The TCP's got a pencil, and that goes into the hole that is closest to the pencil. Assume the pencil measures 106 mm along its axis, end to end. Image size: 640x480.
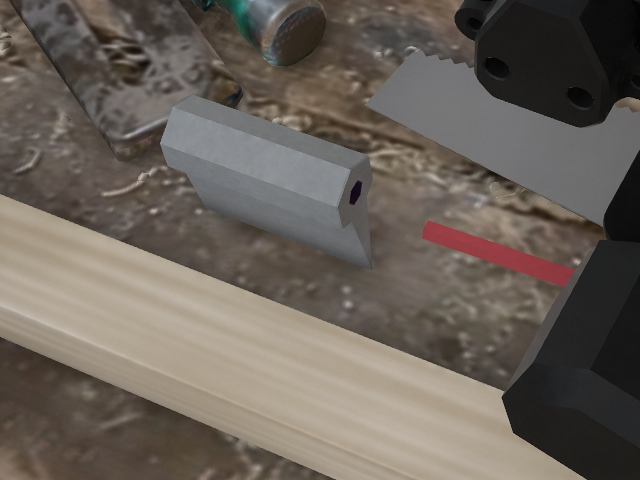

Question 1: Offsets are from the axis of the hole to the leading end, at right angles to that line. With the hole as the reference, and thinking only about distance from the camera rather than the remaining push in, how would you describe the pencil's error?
Further from the camera than the target

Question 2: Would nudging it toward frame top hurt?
No
